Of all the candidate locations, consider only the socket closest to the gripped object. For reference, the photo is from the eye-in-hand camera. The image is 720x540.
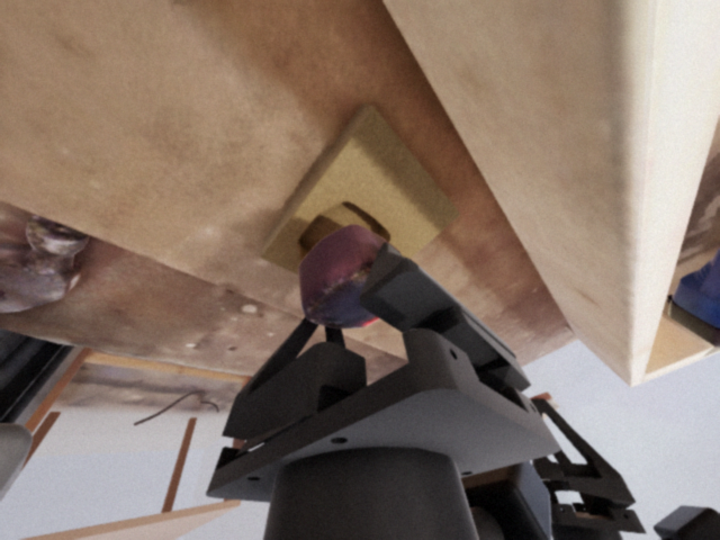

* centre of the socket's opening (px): (345, 245)
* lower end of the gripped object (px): (350, 262)
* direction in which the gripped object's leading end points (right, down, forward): [-0.26, -0.73, 0.63]
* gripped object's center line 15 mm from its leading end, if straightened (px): (355, 276)
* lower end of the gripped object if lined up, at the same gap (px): (351, 263)
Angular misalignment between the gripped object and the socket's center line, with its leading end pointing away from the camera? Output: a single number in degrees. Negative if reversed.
-7.7
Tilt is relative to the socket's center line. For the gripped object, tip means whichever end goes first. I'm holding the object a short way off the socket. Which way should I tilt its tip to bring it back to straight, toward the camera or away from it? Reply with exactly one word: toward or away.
away
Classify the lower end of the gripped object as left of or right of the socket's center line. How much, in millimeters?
0.4 mm left
